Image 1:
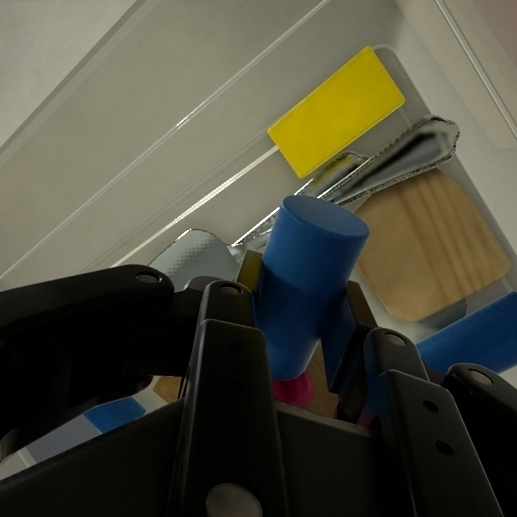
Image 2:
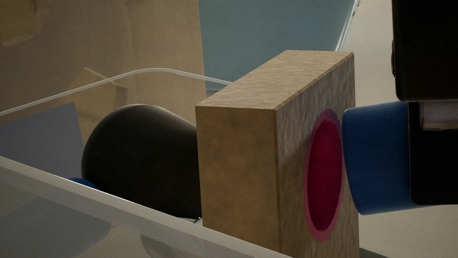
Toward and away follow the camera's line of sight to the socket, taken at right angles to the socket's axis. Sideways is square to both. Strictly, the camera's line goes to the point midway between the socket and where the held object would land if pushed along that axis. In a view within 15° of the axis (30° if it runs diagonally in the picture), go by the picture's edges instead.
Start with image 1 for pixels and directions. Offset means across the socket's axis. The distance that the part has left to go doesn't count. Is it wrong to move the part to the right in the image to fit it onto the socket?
No
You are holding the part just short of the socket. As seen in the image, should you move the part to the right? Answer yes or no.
Yes
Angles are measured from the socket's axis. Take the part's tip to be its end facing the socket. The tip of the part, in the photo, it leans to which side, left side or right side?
right
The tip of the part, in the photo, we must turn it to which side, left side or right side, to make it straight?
left
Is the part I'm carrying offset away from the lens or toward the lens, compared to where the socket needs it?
It's offset toward the lens.
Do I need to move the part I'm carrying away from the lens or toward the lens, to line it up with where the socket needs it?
I need to move it away from the lens.
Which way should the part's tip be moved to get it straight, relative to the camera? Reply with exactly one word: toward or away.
toward
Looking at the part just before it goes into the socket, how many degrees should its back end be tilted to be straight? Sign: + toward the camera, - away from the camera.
-9°
